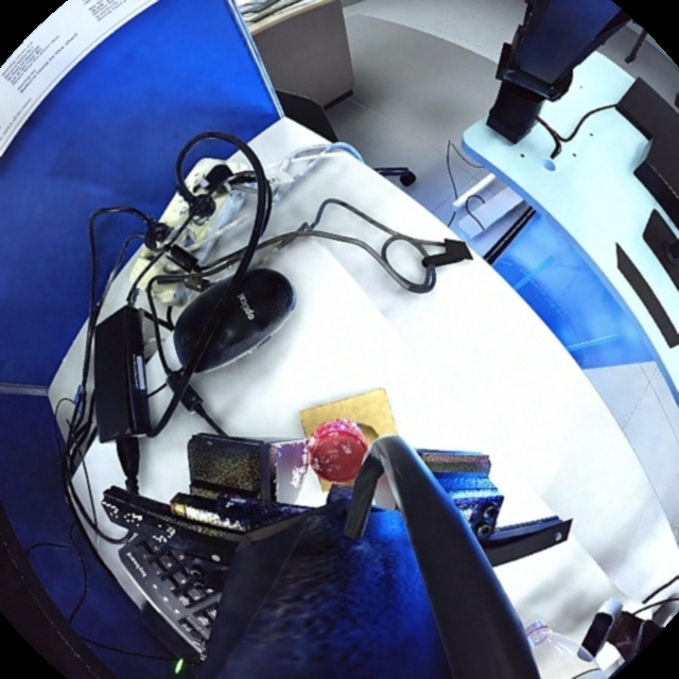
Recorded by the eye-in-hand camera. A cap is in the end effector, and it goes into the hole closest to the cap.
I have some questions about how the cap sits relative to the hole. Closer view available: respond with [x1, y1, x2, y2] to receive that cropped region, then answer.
[300, 340, 450, 490]
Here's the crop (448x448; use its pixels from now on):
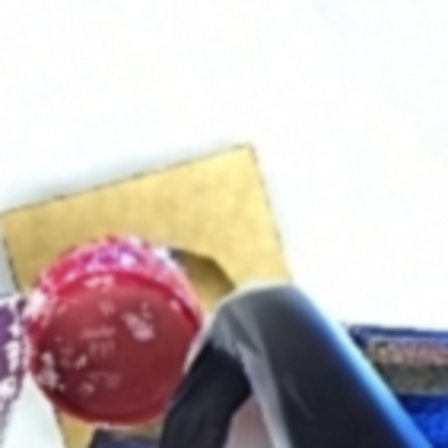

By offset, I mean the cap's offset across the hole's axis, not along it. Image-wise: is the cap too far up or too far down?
Too far up

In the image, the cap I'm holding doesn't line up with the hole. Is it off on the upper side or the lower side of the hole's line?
upper

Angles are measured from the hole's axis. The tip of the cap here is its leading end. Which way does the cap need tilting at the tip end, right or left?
Right

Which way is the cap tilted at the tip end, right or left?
Left

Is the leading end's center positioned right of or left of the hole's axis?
left

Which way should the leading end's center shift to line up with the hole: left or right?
right

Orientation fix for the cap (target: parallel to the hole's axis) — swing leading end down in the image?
yes
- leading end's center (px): (112, 311)
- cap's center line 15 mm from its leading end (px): (111, 343)
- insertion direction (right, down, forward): [0.15, 0.15, 0.98]
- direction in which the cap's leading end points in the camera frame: [0.00, -0.04, 1.00]

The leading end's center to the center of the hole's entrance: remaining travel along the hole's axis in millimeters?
Can't tell exactly from nearly end-on: probably 21 to 42 mm. A look from the side would help.
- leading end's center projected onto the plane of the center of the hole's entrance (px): (133, 284)
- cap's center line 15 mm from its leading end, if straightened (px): (99, 327)
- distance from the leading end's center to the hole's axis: 11.7 mm
